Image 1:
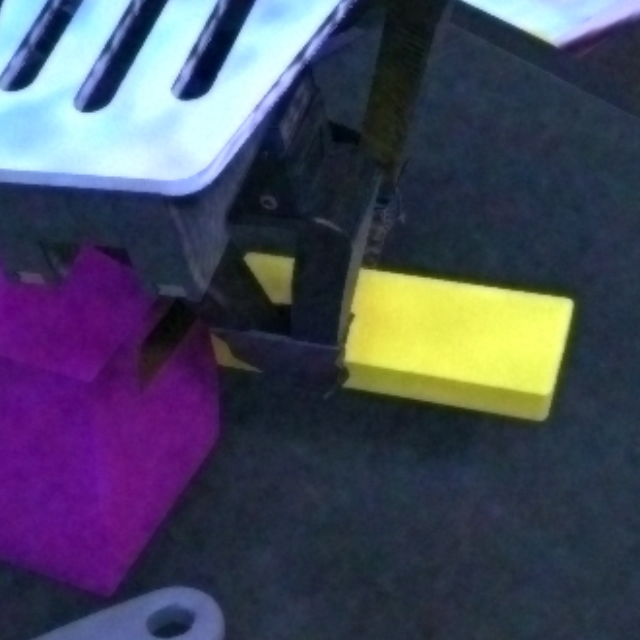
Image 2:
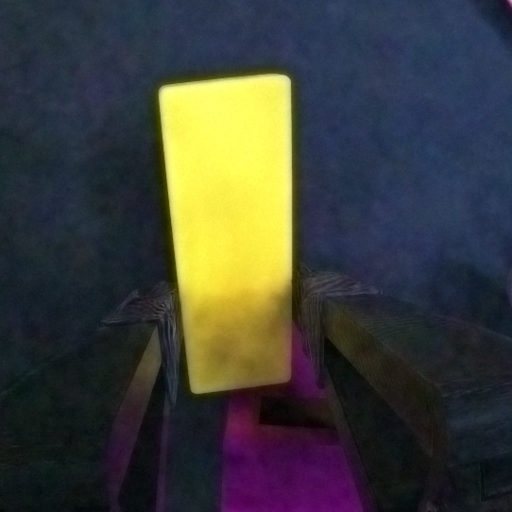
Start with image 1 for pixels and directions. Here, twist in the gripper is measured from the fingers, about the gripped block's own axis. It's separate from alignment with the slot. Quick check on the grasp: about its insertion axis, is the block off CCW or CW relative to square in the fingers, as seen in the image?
CCW

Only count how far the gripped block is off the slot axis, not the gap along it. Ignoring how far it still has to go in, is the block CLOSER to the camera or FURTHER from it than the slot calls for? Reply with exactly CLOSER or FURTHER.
FURTHER

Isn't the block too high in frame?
Yes

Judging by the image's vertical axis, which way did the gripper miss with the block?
Up

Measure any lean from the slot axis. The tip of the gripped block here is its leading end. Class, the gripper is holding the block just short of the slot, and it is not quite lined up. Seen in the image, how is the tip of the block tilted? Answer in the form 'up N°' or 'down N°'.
down 6.7°

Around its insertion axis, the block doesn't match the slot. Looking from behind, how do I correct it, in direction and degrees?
Clockwise by 12.5°

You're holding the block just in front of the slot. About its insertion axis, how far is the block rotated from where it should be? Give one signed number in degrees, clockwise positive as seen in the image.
-12.5°
